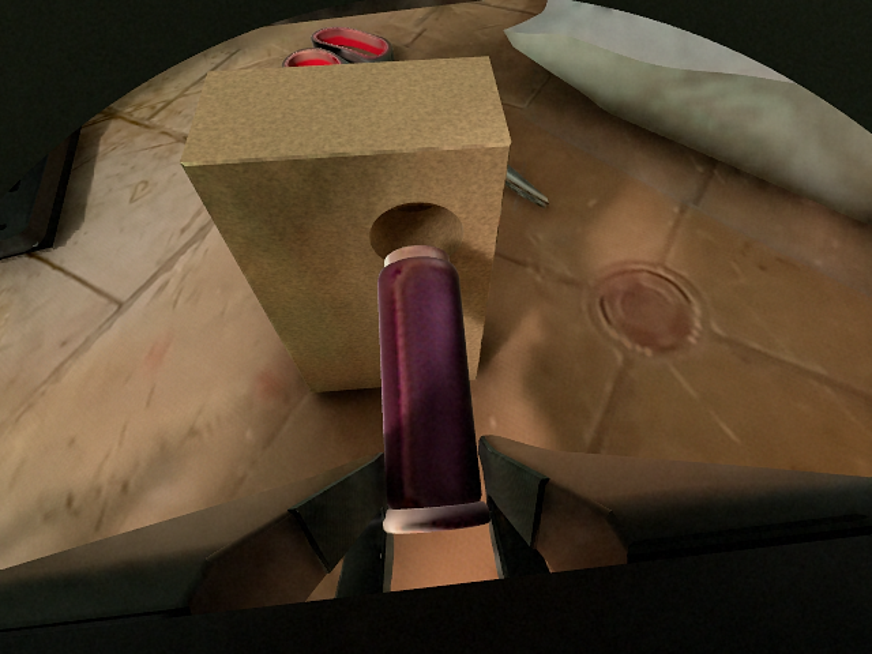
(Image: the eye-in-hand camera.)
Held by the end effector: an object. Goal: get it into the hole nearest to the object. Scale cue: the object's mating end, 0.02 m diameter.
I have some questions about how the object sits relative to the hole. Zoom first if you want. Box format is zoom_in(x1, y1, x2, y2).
zoom_in(90, 90, 620, 620)
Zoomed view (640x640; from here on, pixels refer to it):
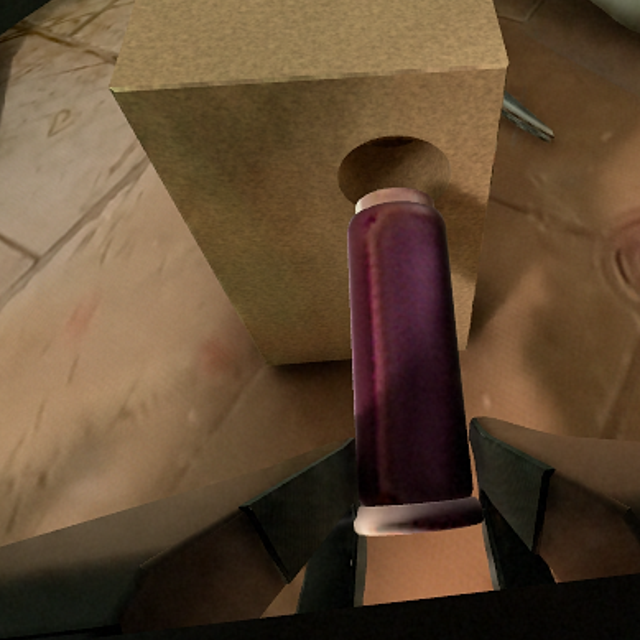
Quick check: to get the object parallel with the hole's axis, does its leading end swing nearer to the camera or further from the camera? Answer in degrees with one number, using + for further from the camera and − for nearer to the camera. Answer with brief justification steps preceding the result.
If it were straight, the object would be seen about 50° from end-on
It's seen about 64° from end-on
Its back end leans 64 - 50 = 14° further from the camera, so its leading end points nearer to the camera
Answer: 14
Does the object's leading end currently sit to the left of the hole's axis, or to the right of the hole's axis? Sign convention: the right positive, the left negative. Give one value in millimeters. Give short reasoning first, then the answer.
Leading end at (394, 205), hole at (394, 178)
Gap along the axis ≈ 7.7 mm
Pushed straight in, it lands at (392, 177)
Its miss has a component of 2.2 px to the left
Scale that way ≈ 4.69 px/mm
Offset = 2.2 / 4.69 = 0.5 mm
Answer: -0.5
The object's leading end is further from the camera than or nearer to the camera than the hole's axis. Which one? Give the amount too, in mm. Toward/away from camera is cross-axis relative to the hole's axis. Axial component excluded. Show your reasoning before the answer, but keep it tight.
Leading end at (394, 205), hole at (394, 178)
Gap along the axis ≈ 7.7 mm
Pushed straight in, it lands at (392, 177)
Its miss has a component of 1.2 px nearer to the camera
Scale that way ≈ 3.25 px/mm
Offset = 1.2 / 3.25 = 0.4 mm
Answer: nearer, 0.4 mm
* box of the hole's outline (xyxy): [337, 135, 451, 214]
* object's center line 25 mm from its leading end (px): (403, 322)
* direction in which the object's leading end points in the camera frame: [-0.08, -0.95, 0.31]
